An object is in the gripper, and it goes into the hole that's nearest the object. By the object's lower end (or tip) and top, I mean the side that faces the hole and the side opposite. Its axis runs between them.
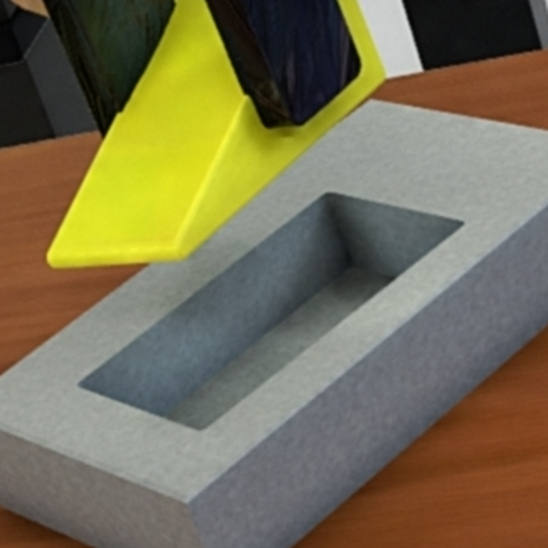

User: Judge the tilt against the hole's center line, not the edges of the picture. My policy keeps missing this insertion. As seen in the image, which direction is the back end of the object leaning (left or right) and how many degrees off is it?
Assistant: Left, 4 degrees
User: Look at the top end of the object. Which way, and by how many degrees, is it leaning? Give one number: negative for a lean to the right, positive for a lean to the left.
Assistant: +4°
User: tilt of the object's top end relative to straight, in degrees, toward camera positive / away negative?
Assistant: -7°
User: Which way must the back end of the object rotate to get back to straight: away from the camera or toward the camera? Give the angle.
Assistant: Toward the camera, 7°
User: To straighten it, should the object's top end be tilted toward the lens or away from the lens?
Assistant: Toward the lens, 7 degrees.
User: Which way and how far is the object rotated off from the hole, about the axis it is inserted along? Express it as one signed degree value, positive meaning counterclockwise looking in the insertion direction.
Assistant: +11°
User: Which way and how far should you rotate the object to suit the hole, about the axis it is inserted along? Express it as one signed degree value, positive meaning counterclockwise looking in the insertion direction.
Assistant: -11°
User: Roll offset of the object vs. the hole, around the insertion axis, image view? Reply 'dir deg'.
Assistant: ccw 11
